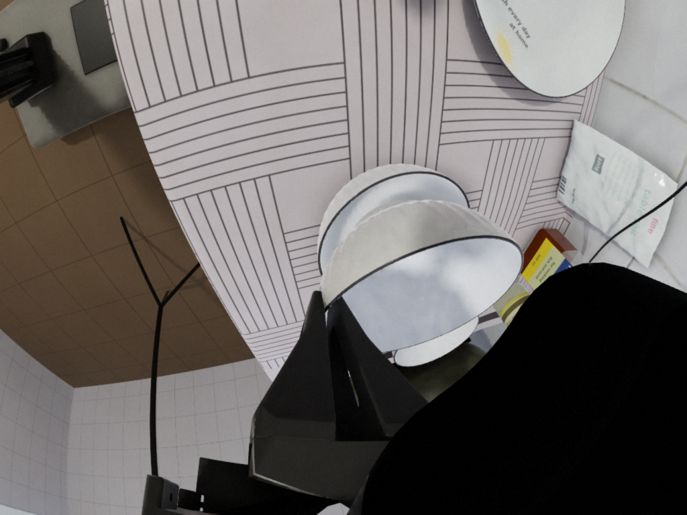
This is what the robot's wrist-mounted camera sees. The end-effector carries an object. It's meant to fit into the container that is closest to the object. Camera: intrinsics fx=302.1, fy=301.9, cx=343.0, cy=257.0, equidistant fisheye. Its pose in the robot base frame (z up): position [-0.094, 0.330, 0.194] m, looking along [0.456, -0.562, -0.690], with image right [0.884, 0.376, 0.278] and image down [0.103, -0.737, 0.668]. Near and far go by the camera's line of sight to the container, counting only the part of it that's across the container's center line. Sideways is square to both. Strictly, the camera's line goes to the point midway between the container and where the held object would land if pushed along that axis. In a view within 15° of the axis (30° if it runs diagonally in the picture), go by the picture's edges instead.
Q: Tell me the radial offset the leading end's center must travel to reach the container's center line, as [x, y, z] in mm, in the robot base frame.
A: [18.8, -15.3, 0.0]
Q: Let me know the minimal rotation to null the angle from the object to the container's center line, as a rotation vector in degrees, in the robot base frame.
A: [-10, -1, 0]
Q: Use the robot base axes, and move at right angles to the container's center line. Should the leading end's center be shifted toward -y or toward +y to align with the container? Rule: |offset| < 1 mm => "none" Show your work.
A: Move to the right ≈ -1.1 mm, along [0.60, 0.80, 0.00]
Move away from the viewer ≈ 24.2 mm, along [0.80, -0.60, 0.00]
y: -1.1 × 0.8 + 24.2 × -0.6 = -15.4 mm
Answer: -y
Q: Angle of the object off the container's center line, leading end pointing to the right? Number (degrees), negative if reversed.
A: 7
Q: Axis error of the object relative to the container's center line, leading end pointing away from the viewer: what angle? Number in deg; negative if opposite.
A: -6
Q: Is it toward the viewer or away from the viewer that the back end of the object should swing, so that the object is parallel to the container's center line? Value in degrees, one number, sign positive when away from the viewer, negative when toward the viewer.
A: -6
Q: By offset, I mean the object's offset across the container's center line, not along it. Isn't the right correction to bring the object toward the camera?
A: No
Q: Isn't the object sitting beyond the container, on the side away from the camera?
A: No
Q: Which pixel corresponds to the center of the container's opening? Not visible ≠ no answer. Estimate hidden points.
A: [400, 246]
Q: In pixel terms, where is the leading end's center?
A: [393, 232]
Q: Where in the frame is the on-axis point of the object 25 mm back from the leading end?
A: [407, 264]
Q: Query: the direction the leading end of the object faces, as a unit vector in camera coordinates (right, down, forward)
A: [-0.22, -0.78, 0.58]
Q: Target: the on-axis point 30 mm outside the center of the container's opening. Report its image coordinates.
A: [419, 277]
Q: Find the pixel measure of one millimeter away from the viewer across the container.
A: 0.9
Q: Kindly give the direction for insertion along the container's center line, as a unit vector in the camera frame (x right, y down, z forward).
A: [-0.28, -0.67, 0.69]
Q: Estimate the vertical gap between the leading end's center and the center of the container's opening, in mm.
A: 7.7
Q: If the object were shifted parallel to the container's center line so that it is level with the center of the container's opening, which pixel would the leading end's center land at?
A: [388, 224]
